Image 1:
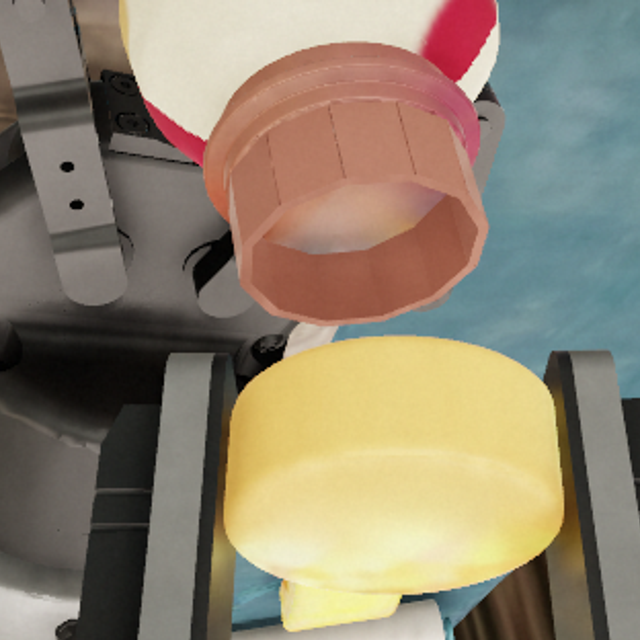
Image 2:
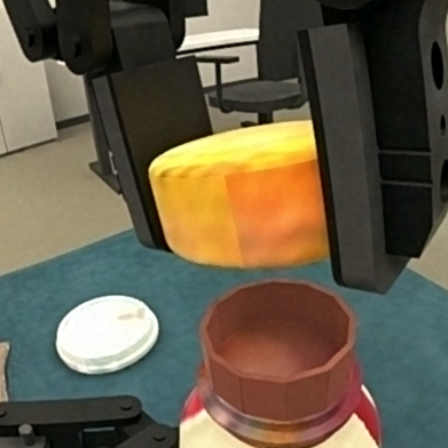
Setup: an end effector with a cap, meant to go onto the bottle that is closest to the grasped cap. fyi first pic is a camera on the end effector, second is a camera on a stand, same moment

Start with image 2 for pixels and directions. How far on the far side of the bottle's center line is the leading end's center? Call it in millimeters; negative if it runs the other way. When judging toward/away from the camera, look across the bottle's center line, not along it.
0.4

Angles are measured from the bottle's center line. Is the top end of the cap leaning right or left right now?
Left

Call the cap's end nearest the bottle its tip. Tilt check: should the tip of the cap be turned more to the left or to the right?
left

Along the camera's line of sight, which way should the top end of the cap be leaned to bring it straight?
Toward the camera

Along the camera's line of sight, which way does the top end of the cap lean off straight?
Away from the camera
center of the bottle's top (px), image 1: (365, 258)
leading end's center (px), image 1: (396, 410)
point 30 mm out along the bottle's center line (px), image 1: (408, 462)
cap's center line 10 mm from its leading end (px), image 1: (398, 485)
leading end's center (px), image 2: (274, 225)
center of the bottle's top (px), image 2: (277, 323)
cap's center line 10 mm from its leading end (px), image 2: (264, 173)
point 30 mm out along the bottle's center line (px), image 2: (272, 192)
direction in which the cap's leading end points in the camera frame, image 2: [0.19, 0.92, 0.36]
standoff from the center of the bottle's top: 23.1 mm
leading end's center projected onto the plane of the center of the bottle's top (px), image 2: (278, 321)
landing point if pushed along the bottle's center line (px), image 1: (364, 256)

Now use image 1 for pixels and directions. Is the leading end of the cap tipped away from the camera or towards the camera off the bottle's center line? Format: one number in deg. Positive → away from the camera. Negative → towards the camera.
2

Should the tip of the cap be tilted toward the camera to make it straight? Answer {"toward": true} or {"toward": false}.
{"toward": true}
